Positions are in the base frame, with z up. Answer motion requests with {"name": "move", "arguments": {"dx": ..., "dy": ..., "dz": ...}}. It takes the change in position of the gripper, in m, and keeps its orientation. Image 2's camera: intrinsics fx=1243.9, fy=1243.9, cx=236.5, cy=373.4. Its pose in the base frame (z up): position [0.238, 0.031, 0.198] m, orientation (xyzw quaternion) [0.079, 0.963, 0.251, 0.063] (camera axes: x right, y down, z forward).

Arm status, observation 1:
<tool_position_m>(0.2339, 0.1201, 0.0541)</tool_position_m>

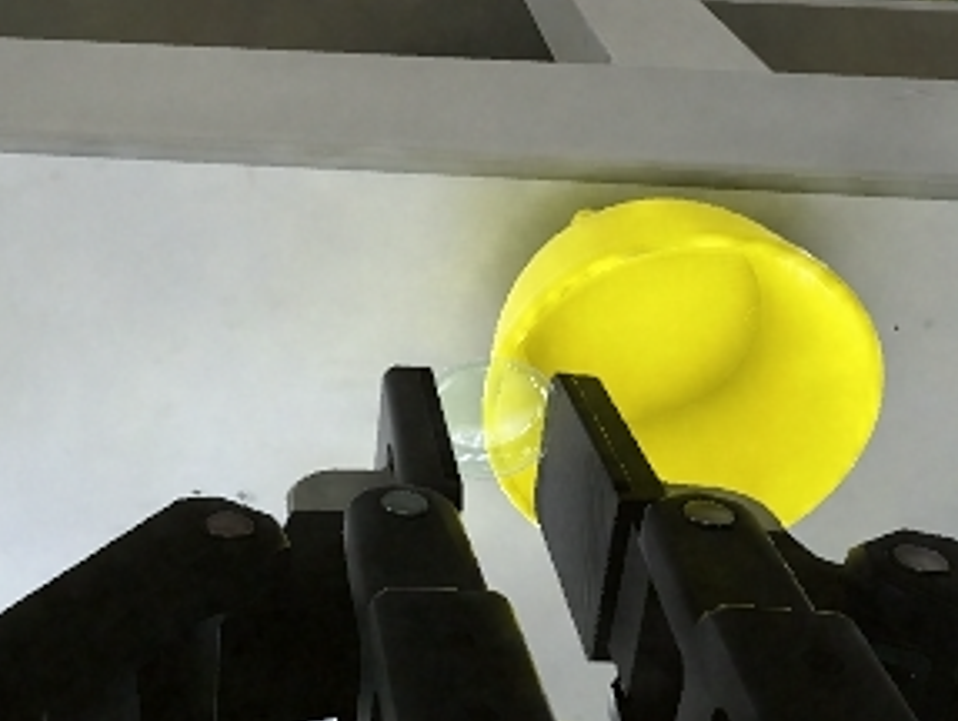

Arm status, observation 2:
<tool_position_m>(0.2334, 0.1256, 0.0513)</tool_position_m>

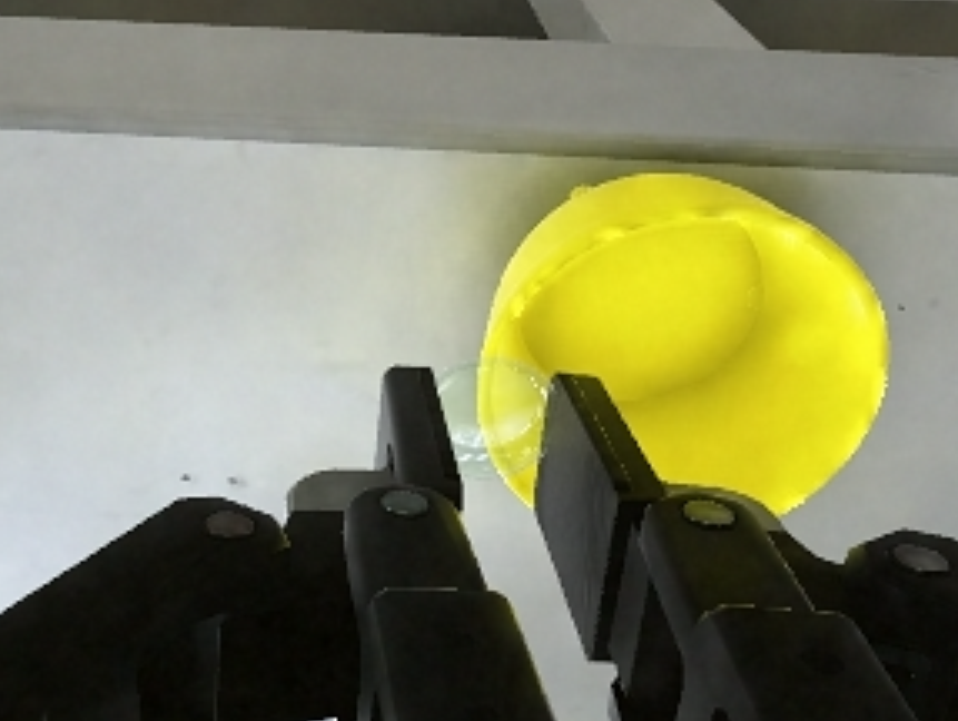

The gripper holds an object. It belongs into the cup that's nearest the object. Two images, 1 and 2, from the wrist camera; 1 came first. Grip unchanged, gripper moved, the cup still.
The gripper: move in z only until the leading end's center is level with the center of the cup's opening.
{"name": "move", "arguments": {"dx": 0.0000, "dy": 0.0000, "dz": -0.0148}}
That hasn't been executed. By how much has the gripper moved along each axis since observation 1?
(-0.0005, 0.0055, -0.0028)
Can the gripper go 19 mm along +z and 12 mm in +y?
{"name": "move", "arguments": {"dx": 0.0000, "dy": 0.0120, "dz": 0.0190}}
